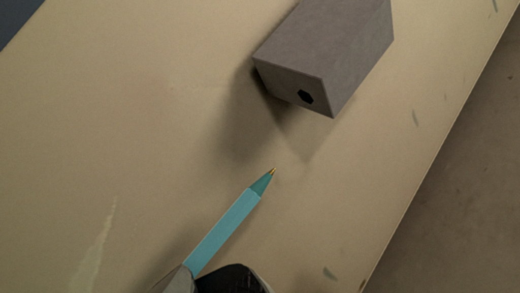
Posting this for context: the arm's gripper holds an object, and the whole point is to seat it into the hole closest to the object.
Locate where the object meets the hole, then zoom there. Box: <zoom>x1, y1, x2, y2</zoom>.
<zoom>200, 30, 380, 210</zoom>
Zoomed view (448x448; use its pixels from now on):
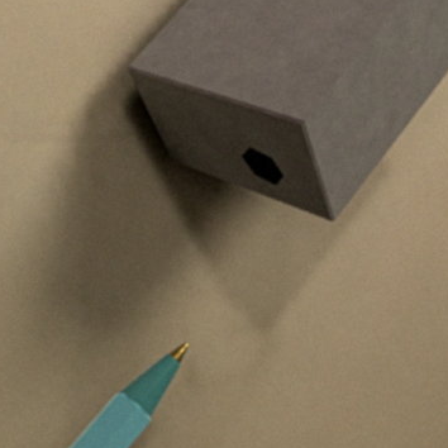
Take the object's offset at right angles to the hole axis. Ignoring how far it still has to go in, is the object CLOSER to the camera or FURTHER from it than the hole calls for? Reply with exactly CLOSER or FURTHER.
FURTHER
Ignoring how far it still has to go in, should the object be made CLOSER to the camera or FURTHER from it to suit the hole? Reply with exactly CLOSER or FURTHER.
CLOSER
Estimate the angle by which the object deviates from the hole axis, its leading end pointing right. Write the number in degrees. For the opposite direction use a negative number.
2
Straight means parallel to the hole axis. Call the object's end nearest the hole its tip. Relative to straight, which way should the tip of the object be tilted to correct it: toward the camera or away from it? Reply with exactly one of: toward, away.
away
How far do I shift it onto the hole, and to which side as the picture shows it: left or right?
8.7 mm to the left
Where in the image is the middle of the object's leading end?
(186, 343)
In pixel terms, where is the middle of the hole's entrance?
(262, 166)
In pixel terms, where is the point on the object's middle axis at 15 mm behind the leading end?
(129, 411)
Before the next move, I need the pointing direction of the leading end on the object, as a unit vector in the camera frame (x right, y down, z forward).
[0.64, -0.73, 0.23]
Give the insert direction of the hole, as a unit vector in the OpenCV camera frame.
[0.61, -0.75, 0.27]
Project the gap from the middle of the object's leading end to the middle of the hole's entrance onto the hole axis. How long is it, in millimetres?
32.4 mm
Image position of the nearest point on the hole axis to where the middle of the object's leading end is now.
(149, 306)
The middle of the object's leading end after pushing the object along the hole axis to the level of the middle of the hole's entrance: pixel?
(295, 205)
